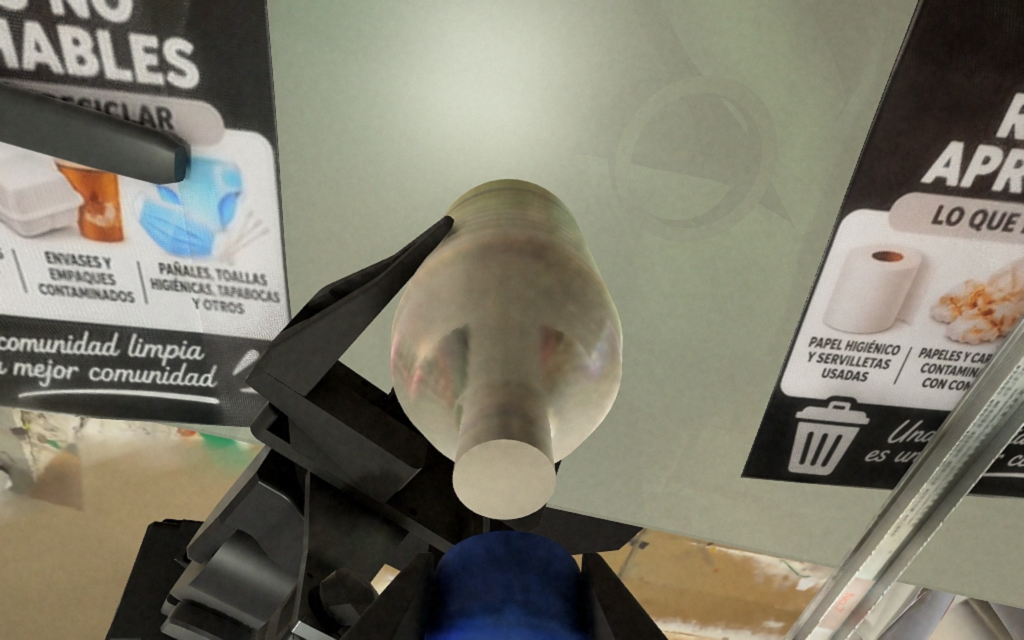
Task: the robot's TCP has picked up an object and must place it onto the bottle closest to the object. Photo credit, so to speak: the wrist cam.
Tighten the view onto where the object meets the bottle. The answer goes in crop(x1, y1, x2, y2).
crop(380, 360, 660, 640)
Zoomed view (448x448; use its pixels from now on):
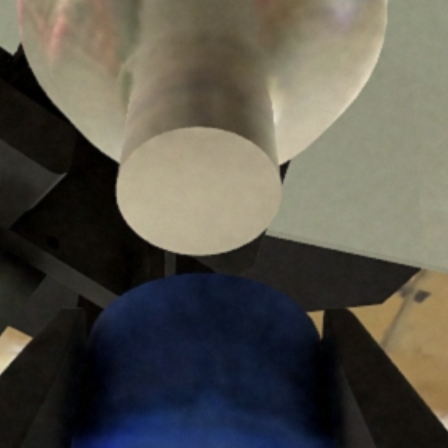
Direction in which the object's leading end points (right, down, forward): [0.00, -0.45, 0.89]
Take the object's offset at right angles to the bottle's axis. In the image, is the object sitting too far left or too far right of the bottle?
Right
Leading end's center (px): [204, 355]
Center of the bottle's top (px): [198, 194]
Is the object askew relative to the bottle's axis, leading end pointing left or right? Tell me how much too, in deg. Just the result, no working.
0°
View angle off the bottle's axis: 42°
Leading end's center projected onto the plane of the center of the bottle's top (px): [206, 208]
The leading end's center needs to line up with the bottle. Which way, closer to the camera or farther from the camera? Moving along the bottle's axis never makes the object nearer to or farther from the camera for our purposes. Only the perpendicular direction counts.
Closer
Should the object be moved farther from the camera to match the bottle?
No
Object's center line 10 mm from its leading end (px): [203, 438]
